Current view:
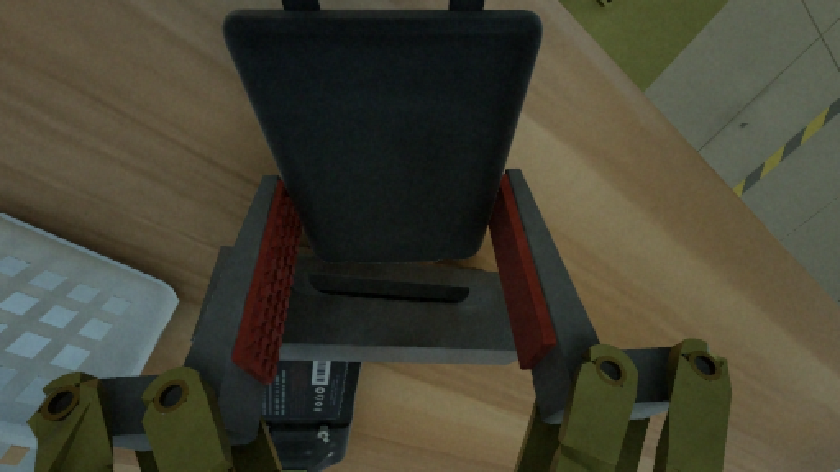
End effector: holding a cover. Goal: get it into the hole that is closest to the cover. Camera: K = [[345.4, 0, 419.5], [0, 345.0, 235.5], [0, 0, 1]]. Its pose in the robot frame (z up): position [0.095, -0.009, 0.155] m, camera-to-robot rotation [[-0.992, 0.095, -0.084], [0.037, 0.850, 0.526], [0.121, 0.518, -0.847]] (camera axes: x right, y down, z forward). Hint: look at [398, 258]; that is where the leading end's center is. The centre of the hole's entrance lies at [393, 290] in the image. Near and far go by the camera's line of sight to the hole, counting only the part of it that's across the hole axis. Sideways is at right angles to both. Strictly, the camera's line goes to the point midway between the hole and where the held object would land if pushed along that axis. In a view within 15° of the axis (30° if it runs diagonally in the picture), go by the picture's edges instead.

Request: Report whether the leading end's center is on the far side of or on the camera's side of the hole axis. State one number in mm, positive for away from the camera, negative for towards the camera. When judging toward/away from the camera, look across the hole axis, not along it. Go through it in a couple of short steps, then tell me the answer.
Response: Leading end at [398, 258], hole at [393, 290]
Gap along the axis ≈ 10.1 mm
Pushed straight in, it lands at [393, 269]
Its miss has a component of 18.5 px away from the camera
Scale that way ≈ 2.17 px/mm
Offset = 18.5 / 2.17 = 8.5 mm
Answer: +8.5
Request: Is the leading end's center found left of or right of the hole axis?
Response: Left
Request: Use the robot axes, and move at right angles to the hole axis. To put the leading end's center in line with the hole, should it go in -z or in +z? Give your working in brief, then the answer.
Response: Move right ≈ 4.0 mm, along [-0.85, 0.41, 0.33]
Move away from the camera ≈ -8.5 mm, along [-0.47, -0.30, -0.83]
z: 4.0 × 0.33 + -8.5 × -0.83 = 8.4 mm
Answer: +z
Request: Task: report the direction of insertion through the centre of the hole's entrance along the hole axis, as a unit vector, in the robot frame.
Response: [0.25, 0.86, -0.45]
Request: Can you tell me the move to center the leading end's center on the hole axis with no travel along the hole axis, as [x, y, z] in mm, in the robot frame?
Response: [0.5, 4.2, 8.4]
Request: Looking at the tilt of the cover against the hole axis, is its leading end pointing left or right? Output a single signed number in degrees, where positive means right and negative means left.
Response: +15
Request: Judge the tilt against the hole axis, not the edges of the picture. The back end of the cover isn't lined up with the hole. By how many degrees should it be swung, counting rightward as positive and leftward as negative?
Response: +15°
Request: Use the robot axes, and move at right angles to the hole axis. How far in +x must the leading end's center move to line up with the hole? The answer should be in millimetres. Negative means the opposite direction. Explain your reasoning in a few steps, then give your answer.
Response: Move right ≈ 4.0 mm, along [-0.85, 0.41, 0.33]
Move away from the camera ≈ -8.5 mm, along [-0.47, -0.30, -0.83]
x: 4.0 × -0.85 + -8.5 × -0.47 = 0.6 mm
Answer: +0.6
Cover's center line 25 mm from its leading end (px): [396, 218]
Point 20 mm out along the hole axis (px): [405, 268]
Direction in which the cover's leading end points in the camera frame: [-0.02, 0.59, 0.81]
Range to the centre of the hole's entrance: 14.2 cm
